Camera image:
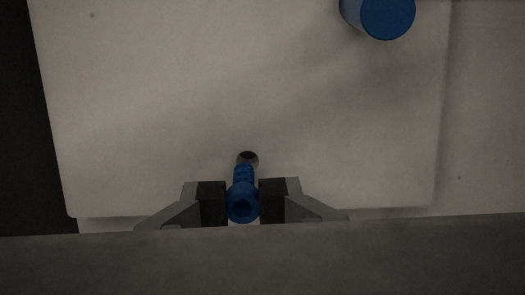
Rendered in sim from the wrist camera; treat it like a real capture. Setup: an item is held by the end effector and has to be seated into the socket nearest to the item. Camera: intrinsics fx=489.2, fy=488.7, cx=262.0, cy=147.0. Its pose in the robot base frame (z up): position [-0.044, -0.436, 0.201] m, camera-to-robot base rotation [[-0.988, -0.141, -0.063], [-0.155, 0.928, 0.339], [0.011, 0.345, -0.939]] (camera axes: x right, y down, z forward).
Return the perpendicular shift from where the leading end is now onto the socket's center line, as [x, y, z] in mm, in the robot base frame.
[-0.8, -3.3, 0.0]

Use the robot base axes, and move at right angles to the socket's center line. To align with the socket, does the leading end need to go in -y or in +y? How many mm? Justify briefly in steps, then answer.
Move right ≈ 1.1 mm, along [-1.00, -0.09, 0.00]
Move away from the camera ≈ -3.2 mm, along [-0.09, 1.00, 0.00]
y: 1.1 × -0.09 + -3.2 × 1.0 = -3.3 mm
So: 3.3 mm -y

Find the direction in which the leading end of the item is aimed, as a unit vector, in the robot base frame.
[0.01, -0.07, -1.00]

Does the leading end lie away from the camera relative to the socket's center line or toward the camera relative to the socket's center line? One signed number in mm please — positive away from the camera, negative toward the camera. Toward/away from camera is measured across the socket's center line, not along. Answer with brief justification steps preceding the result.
Leading end at [244, 171], socket at [247, 161]
Gap along the axis ≈ 2.6 mm
Pushed straight in, it lands at [244, 168]
Its miss has a component of 7.4 px away from the camera
Scale that way ≈ 2.32 px/mm
Offset = 7.4 / 2.32 = 3.2 mm
So: 3.2

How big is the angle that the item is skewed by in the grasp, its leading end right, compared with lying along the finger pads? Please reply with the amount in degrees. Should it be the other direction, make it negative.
2

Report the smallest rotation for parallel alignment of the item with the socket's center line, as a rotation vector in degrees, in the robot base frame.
[4, 1, 0]

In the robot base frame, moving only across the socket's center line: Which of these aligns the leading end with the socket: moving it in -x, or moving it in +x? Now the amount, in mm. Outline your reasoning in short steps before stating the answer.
Move right ≈ 1.1 mm, along [-1.00, -0.09, 0.00]
Move away from the camera ≈ -3.2 mm, along [-0.09, 1.00, 0.00]
x: 1.1 × -1.0 + -3.2 × -0.09 = -0.8 mm
So: 0.8 mm -x

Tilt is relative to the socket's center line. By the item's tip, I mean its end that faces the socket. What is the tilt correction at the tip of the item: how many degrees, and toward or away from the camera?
4° away from the camera

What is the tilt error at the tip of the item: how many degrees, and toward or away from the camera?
4° toward the camera

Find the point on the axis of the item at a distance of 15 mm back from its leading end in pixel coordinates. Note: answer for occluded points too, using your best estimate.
[243, 190]

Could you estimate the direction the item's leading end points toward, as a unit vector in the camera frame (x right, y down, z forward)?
[-0.01, -0.41, 0.91]

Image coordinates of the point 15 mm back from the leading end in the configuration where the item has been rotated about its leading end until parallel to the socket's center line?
[243, 187]
